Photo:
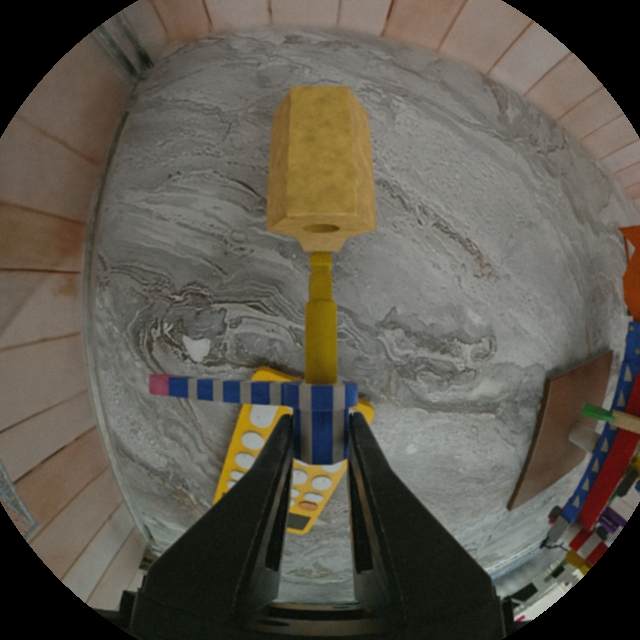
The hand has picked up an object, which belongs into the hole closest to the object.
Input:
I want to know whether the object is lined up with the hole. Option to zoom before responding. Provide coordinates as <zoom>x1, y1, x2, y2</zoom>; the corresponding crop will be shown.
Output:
<zoom>180, 180, 380, 380</zoom>
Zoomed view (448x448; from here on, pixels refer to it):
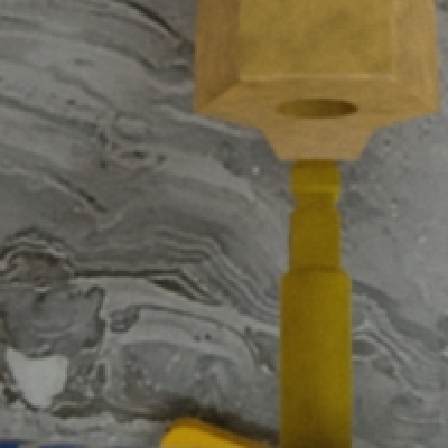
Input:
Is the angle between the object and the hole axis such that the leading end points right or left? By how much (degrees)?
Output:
0 deg
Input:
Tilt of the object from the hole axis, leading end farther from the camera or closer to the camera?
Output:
farther
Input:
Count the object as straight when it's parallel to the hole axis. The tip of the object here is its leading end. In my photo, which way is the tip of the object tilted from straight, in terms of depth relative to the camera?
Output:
Away from the camera
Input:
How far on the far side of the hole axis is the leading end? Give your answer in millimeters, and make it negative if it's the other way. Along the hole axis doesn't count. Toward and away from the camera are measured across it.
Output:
3.1
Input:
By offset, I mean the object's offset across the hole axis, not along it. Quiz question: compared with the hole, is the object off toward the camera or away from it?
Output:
Away from it
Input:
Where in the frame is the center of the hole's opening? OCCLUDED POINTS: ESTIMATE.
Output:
(316, 109)
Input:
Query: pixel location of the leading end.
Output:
(315, 165)
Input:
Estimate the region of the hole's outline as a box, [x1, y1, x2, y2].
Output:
[274, 98, 359, 118]
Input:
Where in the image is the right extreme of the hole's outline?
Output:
(358, 109)
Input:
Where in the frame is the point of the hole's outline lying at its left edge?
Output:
(274, 109)
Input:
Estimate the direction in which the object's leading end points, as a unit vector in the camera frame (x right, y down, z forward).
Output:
[0.00, -0.99, 0.16]
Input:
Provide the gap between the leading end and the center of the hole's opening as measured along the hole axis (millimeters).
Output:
9.6
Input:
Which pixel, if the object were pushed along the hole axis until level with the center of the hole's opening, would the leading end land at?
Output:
(314, 113)
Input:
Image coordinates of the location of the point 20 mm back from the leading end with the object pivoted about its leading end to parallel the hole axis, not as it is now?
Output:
(315, 275)
